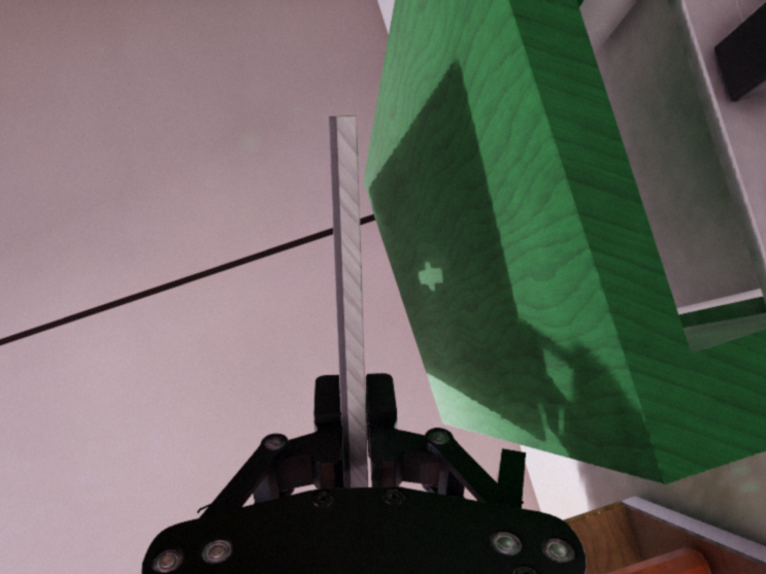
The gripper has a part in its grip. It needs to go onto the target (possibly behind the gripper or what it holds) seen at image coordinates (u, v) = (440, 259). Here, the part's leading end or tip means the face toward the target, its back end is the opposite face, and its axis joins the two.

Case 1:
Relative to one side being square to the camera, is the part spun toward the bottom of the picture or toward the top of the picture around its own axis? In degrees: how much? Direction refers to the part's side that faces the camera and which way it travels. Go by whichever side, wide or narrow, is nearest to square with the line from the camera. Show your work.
Across its leading end, its midline runs from (352, 174) to (361, 438)
Square to the camera, that would run from (352, 176) to (361, 441)
So it's rolled about 4° toward the bottom of the picture
Final answer: 4° down
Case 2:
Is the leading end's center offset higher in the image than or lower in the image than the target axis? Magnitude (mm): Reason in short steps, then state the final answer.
Leading end at (357, 313), target at (440, 259)
Gap along the axis ≈ 34.8 mm
Pushed straight on, it lands at (435, 287)
Its miss has a component of 24.9 px toward the bottom of the picture
Scale that way ≈ 2.51 px/mm
Offset = 24.9 / 2.51 = 9.9 mm
Final answer: 9.9 mm lower
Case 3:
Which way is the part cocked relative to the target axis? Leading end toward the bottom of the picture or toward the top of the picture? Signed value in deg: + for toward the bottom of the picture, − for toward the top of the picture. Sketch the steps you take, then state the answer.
Leading end at (357, 313)
10 mm back along its center line: (333, 314)
If it were straight, that would be at (334, 320)
The difference has a component of 6.5 px toward the top of the picture
At about 2.4 px/mm, that's 6.5 / 2.4 = 2.7 mm
Its back end leans asin(2.7 / 10) = 16° that way, so its leading end points toward the bottom of the picture
Final answer: 16
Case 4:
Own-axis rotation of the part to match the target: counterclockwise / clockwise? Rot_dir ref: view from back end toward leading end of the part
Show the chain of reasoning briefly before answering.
Across its leading end, its midline runs from (352, 174) to (361, 438)
Matched to the target, that would run from (352, 181) to (362, 443)
So it's rolled about 12° clockwise
Final answer: counterclockwise
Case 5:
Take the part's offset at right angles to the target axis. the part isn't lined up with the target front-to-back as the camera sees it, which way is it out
back, away from the camera
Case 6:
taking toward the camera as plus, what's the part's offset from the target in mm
-19.9 mm
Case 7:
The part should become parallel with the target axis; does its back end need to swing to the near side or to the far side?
near side
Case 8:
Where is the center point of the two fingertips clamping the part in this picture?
(354, 395)
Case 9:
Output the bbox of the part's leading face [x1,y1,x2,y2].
[350, 114, 369, 526]
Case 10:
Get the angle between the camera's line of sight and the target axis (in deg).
75
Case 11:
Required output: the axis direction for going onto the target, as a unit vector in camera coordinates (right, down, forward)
[0.95, -0.31, 0.01]
